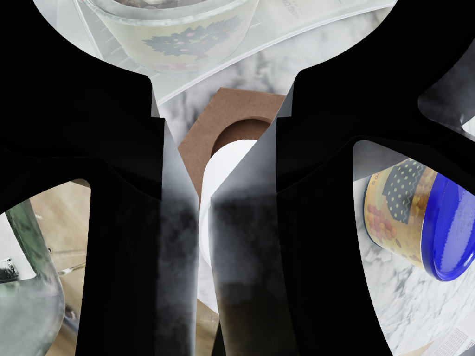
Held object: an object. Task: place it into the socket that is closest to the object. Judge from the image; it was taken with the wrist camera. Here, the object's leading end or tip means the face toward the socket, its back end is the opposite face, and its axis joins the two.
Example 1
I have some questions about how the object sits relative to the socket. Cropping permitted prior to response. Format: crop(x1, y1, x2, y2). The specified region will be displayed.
crop(140, 70, 330, 260)
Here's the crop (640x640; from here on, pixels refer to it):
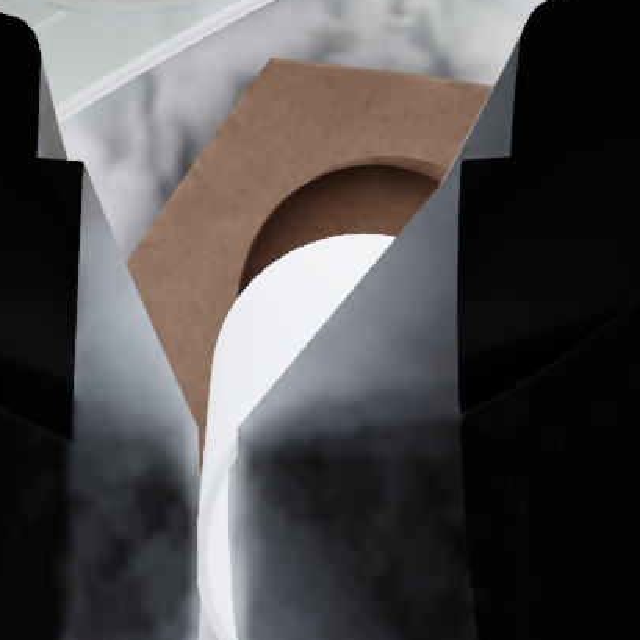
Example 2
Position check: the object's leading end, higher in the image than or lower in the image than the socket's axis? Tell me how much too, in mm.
Lower, 9.1 mm
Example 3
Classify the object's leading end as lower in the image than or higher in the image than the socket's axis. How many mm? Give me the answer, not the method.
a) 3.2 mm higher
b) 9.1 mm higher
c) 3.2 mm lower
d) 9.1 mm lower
d
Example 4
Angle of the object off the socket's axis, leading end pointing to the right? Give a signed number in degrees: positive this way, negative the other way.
0.5
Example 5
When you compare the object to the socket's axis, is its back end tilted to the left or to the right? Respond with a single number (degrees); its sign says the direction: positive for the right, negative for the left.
-0.5
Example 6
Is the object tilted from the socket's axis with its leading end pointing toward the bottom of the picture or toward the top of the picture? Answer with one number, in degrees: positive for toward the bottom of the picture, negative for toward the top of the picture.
-14.9
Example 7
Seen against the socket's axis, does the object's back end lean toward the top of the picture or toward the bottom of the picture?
Down
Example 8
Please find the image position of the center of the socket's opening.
x=391, y=310
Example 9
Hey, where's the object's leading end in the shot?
x=356, y=372
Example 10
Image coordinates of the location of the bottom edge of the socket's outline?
x=389, y=461
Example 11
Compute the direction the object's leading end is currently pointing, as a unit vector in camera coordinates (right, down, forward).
[-0.12, -0.37, 0.92]
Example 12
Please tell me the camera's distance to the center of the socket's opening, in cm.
12.8 cm
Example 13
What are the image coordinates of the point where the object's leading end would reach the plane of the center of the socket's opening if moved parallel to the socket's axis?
x=349, y=367
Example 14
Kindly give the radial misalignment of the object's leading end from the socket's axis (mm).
11.3 mm
